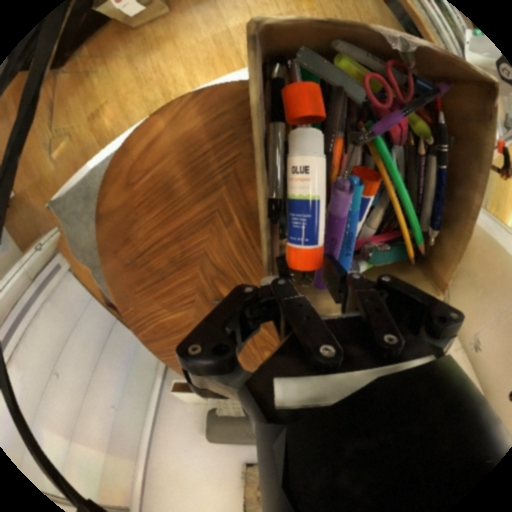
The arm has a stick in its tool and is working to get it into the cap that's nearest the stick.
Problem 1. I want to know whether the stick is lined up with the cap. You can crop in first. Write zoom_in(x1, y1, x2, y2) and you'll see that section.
zoom_in(200, 80, 400, 280)
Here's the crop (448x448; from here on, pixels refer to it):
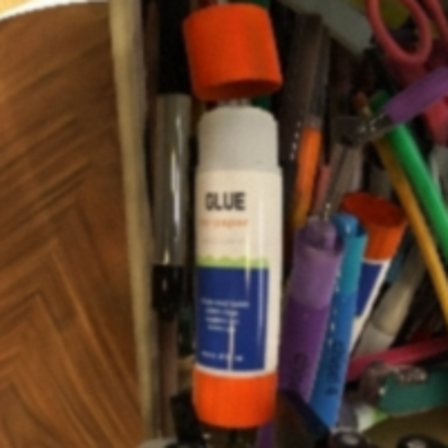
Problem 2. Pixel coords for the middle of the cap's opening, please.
(238, 90)
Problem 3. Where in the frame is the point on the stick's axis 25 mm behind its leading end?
(239, 191)
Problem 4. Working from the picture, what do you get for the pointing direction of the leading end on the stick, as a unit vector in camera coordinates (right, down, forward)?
[-0.03, -0.96, -0.27]
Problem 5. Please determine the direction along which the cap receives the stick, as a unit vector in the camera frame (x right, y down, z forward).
[-0.16, -0.93, -0.32]
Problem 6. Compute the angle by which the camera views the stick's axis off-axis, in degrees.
74 deg
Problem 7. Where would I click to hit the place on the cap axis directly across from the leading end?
(242, 114)
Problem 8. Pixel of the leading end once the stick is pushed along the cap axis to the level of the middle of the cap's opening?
(232, 91)
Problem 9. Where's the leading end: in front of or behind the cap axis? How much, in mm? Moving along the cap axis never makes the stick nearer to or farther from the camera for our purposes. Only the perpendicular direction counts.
Can't tell exactly from this view: somewhere between 4.0 mm in front and 9.0 mm behind. A closer look or another angle would help.
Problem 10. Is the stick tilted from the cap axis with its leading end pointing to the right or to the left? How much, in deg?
Right, 6 deg
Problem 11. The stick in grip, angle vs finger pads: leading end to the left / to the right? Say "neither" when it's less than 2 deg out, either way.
neither
